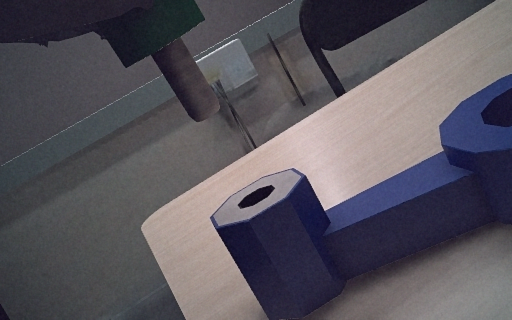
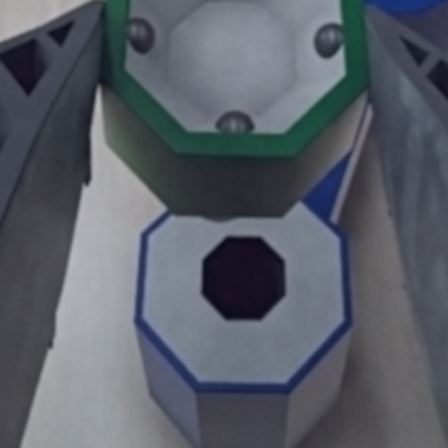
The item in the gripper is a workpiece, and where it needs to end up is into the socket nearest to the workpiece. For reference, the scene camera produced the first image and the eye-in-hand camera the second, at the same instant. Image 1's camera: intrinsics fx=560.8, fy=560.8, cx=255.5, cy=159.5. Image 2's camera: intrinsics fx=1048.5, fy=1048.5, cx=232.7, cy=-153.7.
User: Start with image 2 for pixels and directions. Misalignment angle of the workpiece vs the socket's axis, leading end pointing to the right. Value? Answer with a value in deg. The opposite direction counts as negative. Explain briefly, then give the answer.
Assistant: Leading end at (219, 190)
30 mm back along its center line: (229, 93)
If it were straight, that would be at (215, 82)
The difference has a component of 13.9 px to the right
At about 8.03 px/mm, that's 13.9 / 8.03 = 1.7 mm
Its top leans asin(1.7 / 30) = 3° that way, so its leading end points to the left
Final answer: -3
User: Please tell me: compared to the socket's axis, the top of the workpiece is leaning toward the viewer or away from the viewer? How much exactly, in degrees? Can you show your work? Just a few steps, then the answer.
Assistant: If it were straight, the workpiece would be seen about 25° from end-on
It's seen about 23° from end-on
Its top leans 25 - 23 = 2° toward the viewer, so its leading end points away from the viewer
Final answer: Toward, 2 degrees
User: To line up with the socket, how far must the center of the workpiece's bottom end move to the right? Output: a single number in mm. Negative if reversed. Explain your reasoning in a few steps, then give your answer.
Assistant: Leading end at (219, 190), socket at (243, 277)
Gap along the axis ≈ 33.1 mm
Pushed straight in, it lands at (222, 279)
Its miss has a component of 20.3 px to the left
Scale that way ≈ 5.93 px/mm
Offset = 20.3 / 5.93 = 3.4 mm
Final answer: 3.4
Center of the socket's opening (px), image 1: (256, 196)
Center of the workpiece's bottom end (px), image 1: (208, 115)
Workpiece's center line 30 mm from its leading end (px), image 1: (160, 38)
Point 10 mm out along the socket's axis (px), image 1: (242, 172)
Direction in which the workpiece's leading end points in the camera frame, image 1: [0.49, 0.81, 0.31]
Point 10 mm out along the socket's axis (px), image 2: (243, 253)
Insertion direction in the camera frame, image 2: [0.01, 0.69, 0.73]
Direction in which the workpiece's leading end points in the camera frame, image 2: [-0.05, 0.65, 0.76]
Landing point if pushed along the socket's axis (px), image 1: (253, 195)
